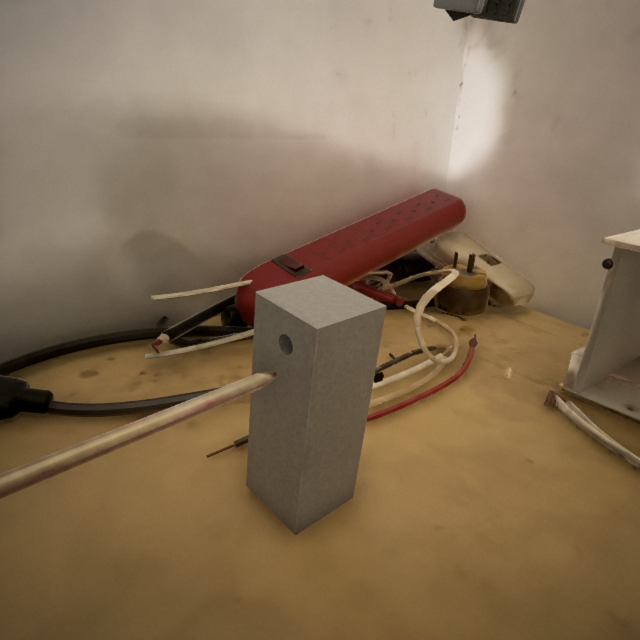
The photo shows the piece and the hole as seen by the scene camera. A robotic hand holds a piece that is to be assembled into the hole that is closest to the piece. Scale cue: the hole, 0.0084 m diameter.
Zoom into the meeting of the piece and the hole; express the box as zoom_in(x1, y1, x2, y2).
zoom_in(200, 300, 330, 430)
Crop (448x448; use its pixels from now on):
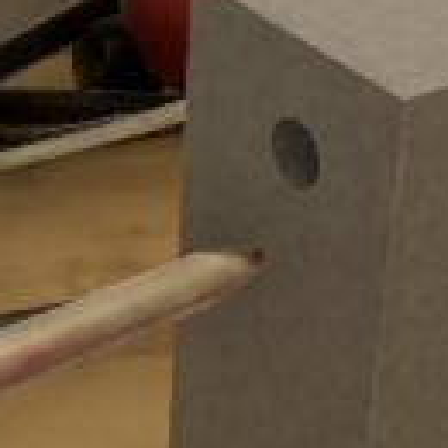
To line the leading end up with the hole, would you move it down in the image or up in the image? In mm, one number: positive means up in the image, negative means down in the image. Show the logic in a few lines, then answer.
Leading end at [258, 256], hole at [295, 153]
Gap along the axis ≈ 7.9 mm
Pushed straight in, it lands at [313, 235]
Its miss has a component of 83.4 px down in the image
Scale that way ≈ 8.89 px/mm
Offset = 83.4 / 8.89 = 9.4 mm
Answer: 9.4
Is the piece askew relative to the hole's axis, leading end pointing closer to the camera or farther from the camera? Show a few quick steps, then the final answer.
Leading end at [258, 256]
20 mm back along its center line: [116, 315]
If it were straight, that would be at [105, 314]
The difference has a component of 9.3 px closer to the camera
At about 4.71 px/mm, that's 9.3 / 4.71 = 2.0 mm
Its rear end leans asin(2.0 / 20) = 6° that way, so its leading end points farther from the camera
Answer: Farther
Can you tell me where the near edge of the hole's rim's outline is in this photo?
[316, 145]
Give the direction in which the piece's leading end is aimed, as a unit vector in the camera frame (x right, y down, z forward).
[0.66, -0.22, 0.71]
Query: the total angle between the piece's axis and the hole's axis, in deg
6
